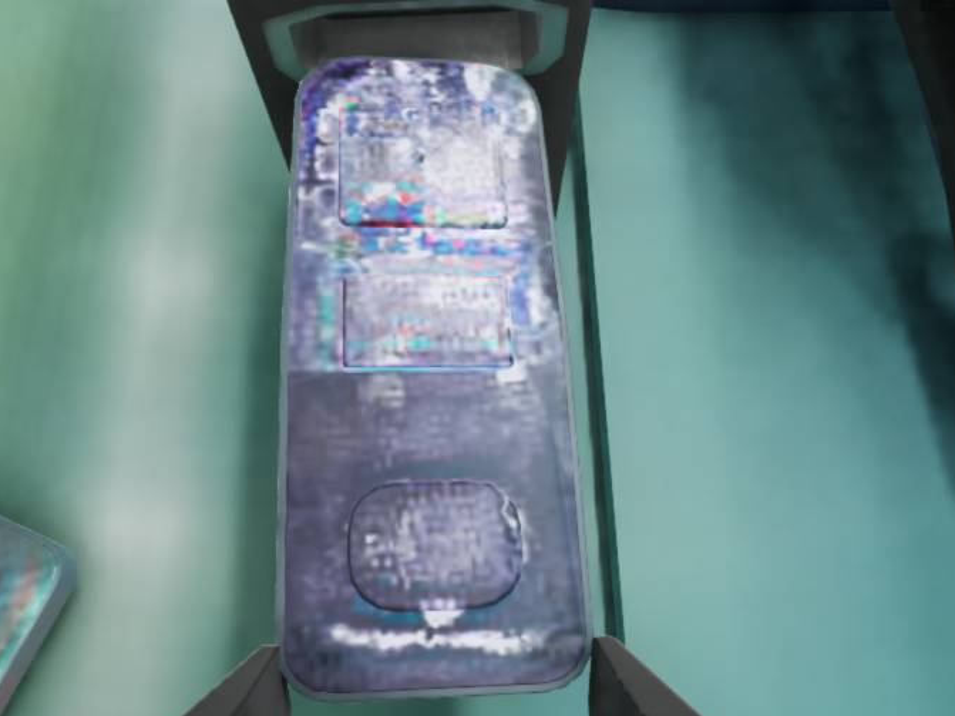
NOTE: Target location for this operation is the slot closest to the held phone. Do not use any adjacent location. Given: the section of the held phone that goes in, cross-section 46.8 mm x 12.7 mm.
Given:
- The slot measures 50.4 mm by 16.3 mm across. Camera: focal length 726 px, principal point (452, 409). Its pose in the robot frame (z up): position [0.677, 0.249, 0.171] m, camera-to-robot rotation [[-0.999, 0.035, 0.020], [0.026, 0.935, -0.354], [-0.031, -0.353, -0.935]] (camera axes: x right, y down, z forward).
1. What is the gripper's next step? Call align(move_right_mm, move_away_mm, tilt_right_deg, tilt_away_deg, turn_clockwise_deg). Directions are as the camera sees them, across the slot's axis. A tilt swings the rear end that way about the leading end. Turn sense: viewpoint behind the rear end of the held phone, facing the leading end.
align(-0.1, 0.6, -1, -1, -7)
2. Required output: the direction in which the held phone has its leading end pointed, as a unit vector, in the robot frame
[0.01, -1.00, 0.02]
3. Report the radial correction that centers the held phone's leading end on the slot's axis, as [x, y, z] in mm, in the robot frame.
[0.1, 0.0, -0.6]
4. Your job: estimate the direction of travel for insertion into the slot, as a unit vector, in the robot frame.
[0.00, -1.00, 0.00]
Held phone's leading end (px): (417, 73)
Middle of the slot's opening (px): (416, 43)
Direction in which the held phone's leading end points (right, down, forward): [-0.04, -0.94, 0.33]
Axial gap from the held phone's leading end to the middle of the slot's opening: 8.7 mm
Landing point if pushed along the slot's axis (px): (417, 40)
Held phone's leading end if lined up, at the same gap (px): (417, 75)
